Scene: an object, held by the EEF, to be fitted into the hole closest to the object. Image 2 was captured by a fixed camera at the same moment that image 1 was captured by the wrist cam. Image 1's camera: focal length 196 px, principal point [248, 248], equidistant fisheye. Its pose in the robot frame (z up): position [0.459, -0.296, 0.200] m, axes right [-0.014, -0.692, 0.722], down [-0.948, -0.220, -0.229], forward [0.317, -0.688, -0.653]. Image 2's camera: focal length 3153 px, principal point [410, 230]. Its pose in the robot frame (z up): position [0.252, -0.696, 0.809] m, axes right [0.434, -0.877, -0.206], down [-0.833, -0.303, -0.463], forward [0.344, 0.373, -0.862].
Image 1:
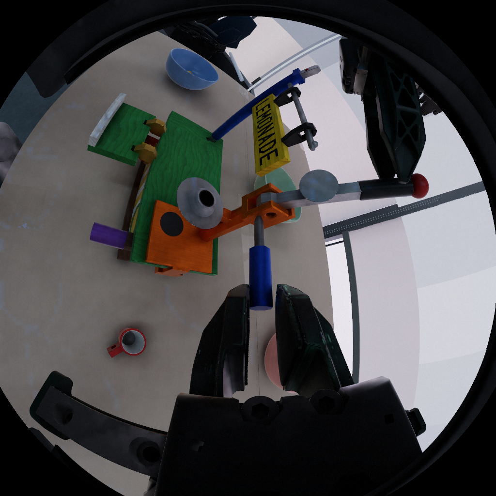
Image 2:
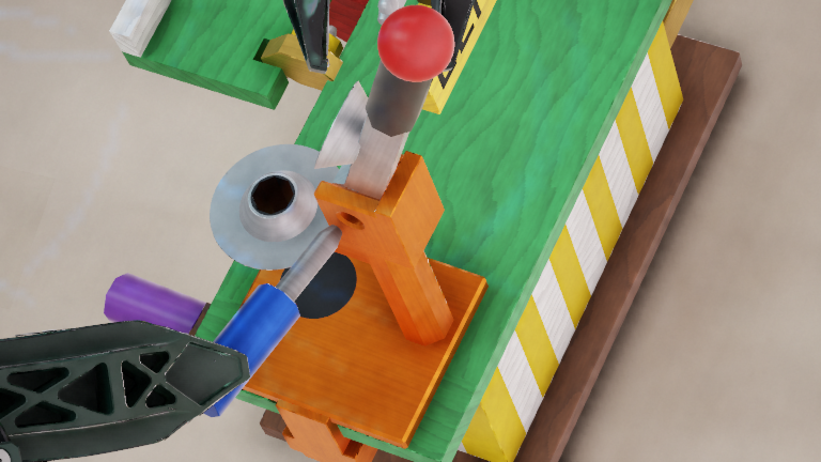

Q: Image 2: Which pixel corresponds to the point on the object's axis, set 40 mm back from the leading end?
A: [242, 346]
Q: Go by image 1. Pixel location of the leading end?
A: [258, 217]
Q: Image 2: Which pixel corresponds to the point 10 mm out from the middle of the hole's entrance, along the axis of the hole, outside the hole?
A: [333, 254]
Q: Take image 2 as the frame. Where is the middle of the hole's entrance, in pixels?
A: [350, 220]
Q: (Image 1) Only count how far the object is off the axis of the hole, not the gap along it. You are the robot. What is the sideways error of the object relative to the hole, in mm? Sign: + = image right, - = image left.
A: -8 mm
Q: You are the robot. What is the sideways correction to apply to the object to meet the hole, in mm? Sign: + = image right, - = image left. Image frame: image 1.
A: +8 mm
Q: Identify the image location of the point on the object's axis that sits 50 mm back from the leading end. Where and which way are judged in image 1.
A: [260, 293]
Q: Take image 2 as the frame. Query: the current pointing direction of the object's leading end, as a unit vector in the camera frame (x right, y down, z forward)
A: [0.57, -0.73, 0.38]
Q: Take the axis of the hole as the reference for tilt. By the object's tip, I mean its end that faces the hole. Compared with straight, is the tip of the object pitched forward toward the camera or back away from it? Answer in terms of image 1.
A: The tip is pitched back away from the camera.
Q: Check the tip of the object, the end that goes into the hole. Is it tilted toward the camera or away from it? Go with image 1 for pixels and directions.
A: Away from it
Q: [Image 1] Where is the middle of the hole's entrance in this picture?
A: [270, 215]
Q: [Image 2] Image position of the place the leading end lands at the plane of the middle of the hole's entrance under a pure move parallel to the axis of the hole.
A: [338, 225]
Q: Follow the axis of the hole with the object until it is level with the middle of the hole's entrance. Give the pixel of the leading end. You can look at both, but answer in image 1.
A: [258, 215]
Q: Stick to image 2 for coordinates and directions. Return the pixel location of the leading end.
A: [337, 228]
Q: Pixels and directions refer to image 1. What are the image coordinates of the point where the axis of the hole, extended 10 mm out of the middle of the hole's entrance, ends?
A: [271, 229]
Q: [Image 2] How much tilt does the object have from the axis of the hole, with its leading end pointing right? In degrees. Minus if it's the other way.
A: 11.2
